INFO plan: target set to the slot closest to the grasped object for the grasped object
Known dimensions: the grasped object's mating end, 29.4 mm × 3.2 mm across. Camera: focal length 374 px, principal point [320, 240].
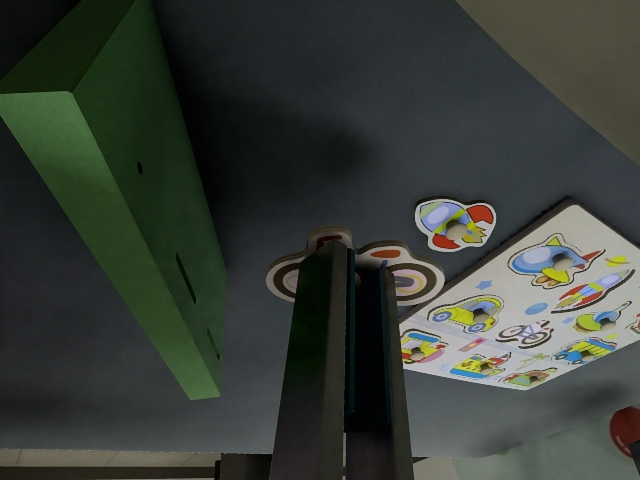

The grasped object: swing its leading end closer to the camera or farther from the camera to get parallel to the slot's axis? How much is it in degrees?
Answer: closer, 4.3 degrees
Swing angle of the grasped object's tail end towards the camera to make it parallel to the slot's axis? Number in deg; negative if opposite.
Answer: -4.3
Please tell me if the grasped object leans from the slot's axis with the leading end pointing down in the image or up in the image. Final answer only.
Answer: up
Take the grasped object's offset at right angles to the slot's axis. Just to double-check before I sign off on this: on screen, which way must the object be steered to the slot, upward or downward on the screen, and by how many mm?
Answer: Upward, 2.4 mm
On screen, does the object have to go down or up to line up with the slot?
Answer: Up
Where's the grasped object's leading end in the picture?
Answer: [266, 278]
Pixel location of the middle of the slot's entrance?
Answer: [186, 280]
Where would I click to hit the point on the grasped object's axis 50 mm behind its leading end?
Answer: [389, 283]
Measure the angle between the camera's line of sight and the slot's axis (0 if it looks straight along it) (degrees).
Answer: 75.5 degrees
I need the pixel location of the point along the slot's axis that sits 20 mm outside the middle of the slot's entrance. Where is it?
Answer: [238, 275]
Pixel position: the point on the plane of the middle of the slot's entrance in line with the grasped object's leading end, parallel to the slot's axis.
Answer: [188, 286]
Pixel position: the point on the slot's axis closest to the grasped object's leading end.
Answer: [265, 272]
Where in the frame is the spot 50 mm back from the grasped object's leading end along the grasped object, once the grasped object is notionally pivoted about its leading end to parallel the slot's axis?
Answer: [386, 267]
